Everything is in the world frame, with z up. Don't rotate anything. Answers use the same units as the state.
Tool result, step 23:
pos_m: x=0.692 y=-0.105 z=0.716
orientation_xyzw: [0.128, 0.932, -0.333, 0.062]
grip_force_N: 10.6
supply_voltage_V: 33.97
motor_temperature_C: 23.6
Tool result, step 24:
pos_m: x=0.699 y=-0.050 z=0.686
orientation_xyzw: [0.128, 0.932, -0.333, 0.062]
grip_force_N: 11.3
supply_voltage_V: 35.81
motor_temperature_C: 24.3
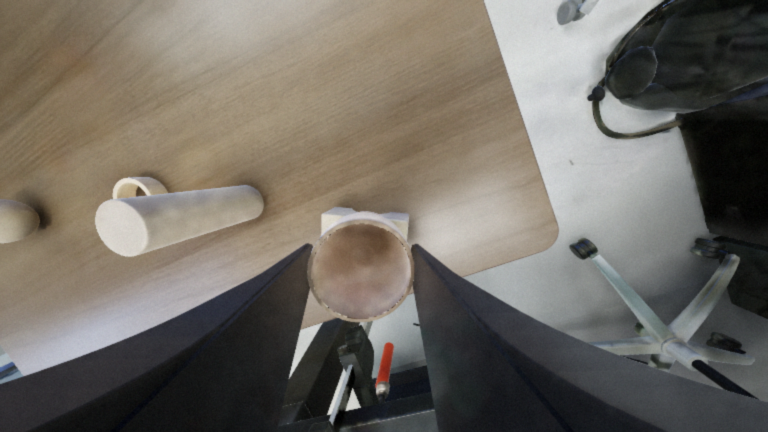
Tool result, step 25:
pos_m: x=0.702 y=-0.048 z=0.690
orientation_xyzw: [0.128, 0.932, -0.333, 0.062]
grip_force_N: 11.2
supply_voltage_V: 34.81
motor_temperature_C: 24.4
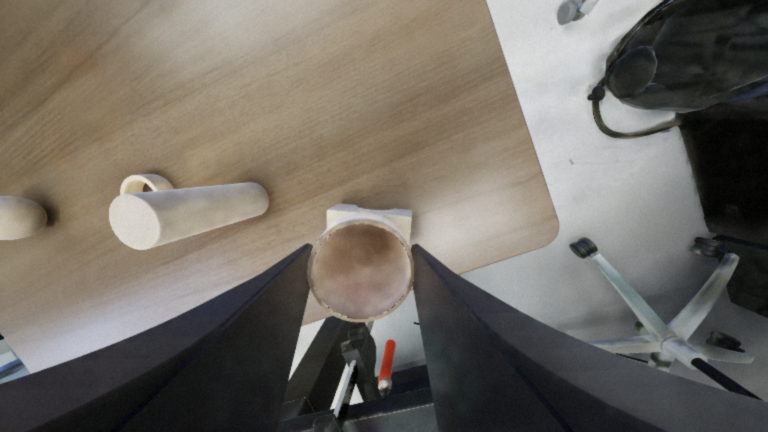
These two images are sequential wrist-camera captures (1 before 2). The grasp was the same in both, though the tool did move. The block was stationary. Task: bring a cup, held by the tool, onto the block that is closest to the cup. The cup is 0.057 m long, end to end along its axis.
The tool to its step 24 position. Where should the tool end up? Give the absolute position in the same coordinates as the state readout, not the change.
x=0.699 y=-0.050 z=0.686
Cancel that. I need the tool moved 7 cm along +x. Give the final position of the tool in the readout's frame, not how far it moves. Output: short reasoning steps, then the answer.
Now at x=0.702 y=-0.048 z=0.690
Move by x=0.070 y=0.000 z=0.000
x: 0.702 + 0.070 = 0.772
y: -0.048 + 0.000 = -0.048
z: 0.690 + 0.000 = 0.690
Answer: x=0.772 y=-0.048 z=0.690
